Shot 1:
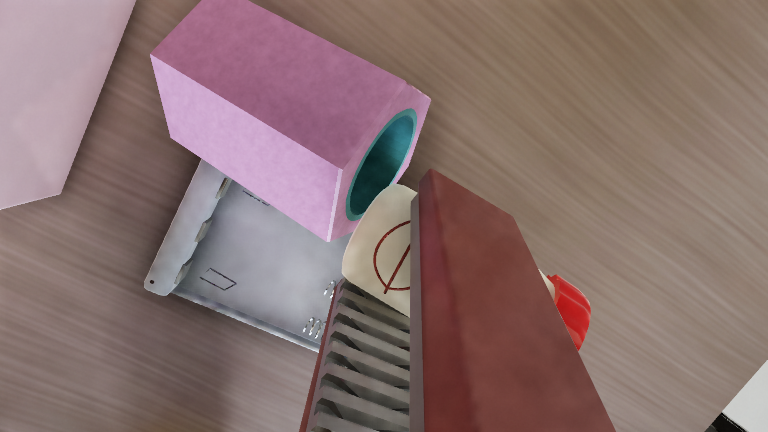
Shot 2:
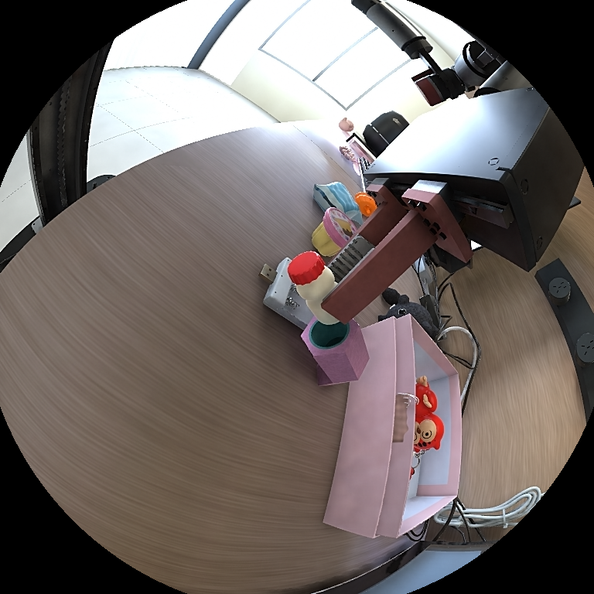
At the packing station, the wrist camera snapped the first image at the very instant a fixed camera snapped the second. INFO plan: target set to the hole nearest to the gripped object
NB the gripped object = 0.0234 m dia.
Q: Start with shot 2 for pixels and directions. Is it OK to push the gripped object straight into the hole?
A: Not yet. Swing the gripped object's tail end 5° to the right, pivoting on its leading end. Move the gripped object 8.2 mm to the left and 10.0 mm nearer to the camera. Then push it straight in.
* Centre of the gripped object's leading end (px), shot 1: (366, 226)
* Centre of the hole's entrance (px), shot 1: (383, 167)
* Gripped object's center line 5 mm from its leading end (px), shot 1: (386, 238)
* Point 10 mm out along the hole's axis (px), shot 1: (422, 190)
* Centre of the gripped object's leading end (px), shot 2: (333, 311)
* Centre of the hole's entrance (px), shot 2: (328, 330)
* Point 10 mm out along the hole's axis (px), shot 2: (324, 321)
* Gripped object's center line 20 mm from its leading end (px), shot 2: (321, 292)
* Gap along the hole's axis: 3.9 mm
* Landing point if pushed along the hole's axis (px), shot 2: (334, 314)
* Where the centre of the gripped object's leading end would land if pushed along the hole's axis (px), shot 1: (351, 217)
